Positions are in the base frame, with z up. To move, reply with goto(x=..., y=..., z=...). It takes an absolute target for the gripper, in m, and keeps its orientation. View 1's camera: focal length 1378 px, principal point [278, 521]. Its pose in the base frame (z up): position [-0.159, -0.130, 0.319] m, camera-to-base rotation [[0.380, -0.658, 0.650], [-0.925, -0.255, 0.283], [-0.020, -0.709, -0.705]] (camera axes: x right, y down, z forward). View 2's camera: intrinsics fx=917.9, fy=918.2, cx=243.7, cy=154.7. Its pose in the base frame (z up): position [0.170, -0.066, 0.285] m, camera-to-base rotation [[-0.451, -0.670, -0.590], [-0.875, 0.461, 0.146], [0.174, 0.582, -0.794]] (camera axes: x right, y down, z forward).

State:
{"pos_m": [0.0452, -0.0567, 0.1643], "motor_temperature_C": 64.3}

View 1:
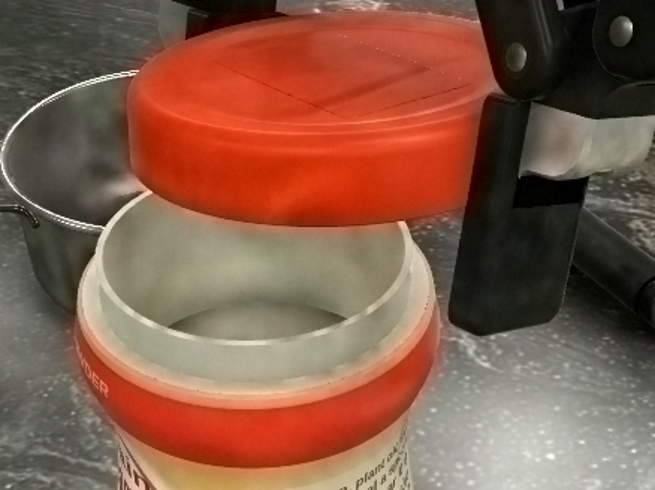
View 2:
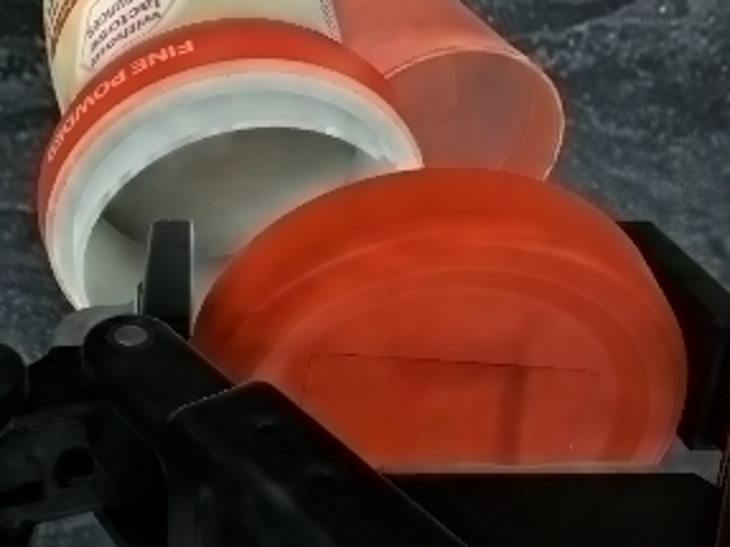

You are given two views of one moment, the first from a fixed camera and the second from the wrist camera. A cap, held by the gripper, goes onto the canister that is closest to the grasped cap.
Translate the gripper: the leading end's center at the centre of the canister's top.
goto(x=0.0524, y=-0.0359, z=0.1337)
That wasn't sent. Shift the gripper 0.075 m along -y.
goto(x=0.0452, y=-0.1317, z=0.1643)
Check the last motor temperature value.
64.3 C
